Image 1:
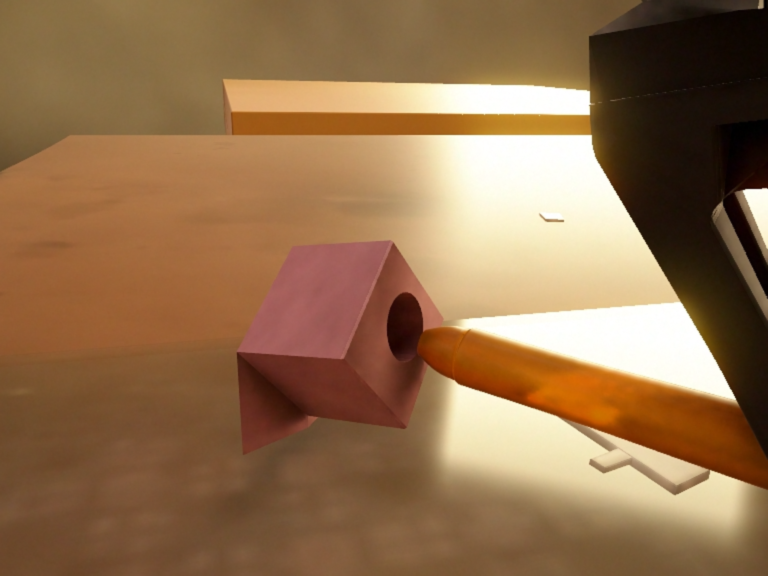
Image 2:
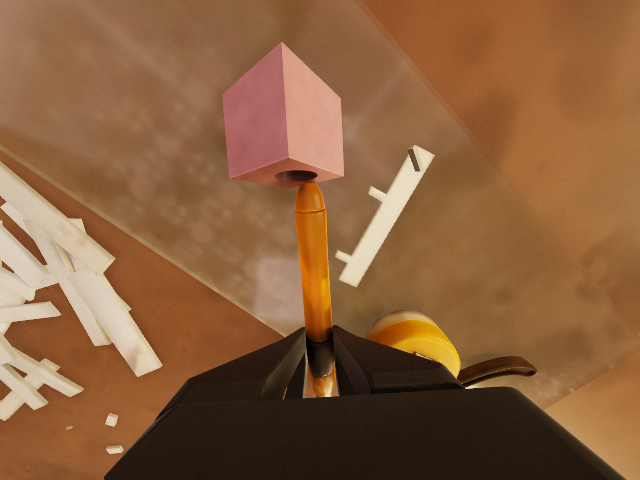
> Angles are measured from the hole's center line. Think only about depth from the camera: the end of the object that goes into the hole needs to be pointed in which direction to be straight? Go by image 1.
Away from the camera

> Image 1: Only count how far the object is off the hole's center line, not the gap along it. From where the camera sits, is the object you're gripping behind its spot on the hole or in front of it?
Behind

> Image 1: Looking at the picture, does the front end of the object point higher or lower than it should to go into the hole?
higher

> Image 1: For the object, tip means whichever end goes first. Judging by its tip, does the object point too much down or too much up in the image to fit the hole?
up

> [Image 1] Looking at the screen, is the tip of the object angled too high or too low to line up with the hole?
Too high

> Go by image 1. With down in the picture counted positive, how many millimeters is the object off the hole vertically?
3.5 mm
